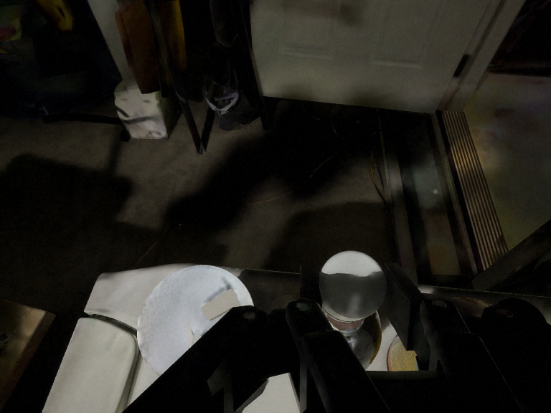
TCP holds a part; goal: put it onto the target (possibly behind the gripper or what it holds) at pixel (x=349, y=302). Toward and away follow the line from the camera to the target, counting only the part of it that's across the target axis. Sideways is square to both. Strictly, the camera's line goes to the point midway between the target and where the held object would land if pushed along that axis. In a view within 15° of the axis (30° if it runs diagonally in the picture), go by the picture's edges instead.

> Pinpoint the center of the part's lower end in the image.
(346, 289)
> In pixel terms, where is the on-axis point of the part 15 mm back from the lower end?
(352, 284)
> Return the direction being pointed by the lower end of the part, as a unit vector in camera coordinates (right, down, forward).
[0.01, 0.35, 0.94]
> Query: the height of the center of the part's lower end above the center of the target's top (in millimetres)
38.9
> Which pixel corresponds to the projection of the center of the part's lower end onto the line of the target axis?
(362, 279)
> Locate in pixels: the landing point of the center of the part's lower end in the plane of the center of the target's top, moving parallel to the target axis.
(335, 311)
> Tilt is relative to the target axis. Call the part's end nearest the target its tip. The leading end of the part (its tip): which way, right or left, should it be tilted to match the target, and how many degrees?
Right, 6°
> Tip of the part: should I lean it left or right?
Right.
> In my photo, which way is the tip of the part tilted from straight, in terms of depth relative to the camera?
Away from the camera
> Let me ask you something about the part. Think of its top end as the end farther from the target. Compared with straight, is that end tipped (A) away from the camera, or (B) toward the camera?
B
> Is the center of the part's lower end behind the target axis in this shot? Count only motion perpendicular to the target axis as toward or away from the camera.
No
